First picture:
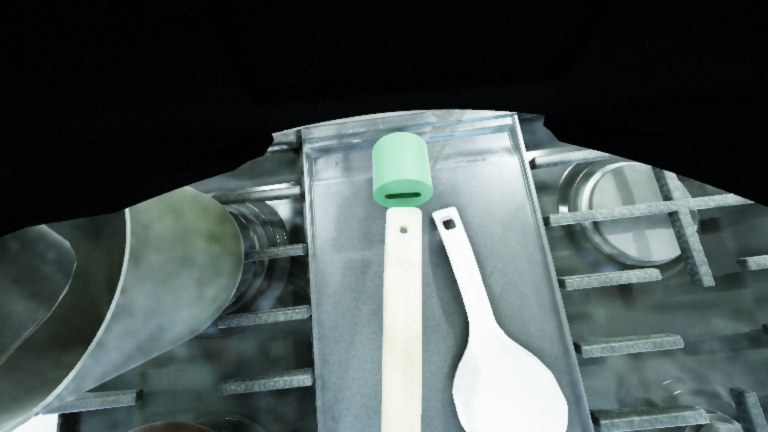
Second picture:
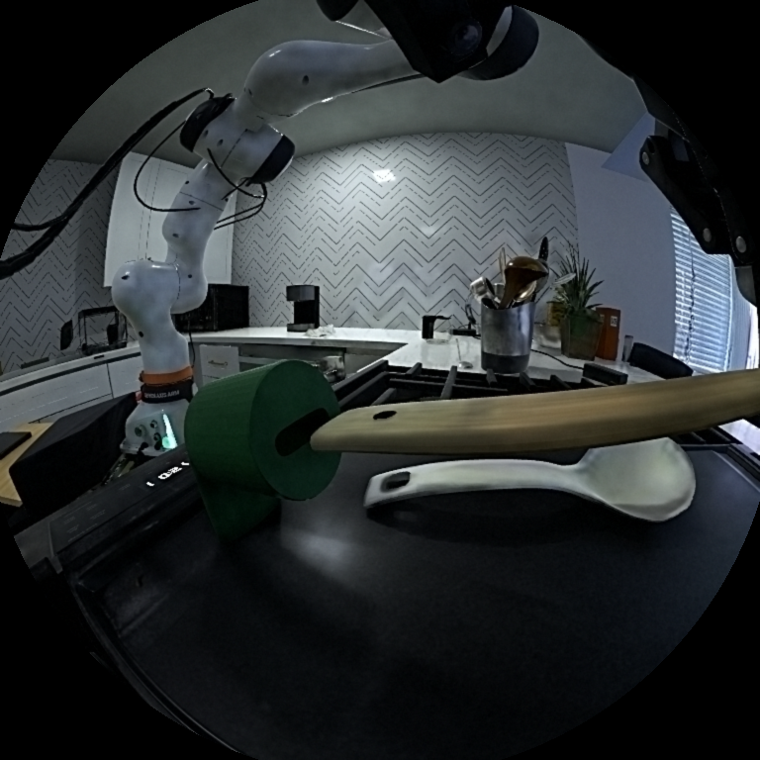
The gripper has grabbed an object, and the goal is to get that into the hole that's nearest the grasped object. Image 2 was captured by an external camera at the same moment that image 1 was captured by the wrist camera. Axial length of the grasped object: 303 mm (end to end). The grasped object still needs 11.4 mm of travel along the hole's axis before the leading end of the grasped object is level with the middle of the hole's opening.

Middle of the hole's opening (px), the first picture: (402, 195)
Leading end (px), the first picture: (403, 208)
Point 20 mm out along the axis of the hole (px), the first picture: (404, 219)
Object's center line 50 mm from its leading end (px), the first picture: (403, 276)
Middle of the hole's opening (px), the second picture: (305, 429)
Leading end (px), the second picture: (333, 427)
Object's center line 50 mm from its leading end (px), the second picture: (512, 418)
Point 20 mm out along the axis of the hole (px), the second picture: (358, 426)
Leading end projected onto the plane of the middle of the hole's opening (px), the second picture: (304, 429)
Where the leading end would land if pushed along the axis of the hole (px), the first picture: (402, 195)
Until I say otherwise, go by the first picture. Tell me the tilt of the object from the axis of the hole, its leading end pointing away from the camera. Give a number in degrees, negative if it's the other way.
-1
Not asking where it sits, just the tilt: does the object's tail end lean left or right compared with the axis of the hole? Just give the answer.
Left
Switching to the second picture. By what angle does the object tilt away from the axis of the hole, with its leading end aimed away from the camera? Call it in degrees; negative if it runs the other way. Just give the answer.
4
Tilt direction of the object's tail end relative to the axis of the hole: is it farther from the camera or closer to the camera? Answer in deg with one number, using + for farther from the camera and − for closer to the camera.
-4
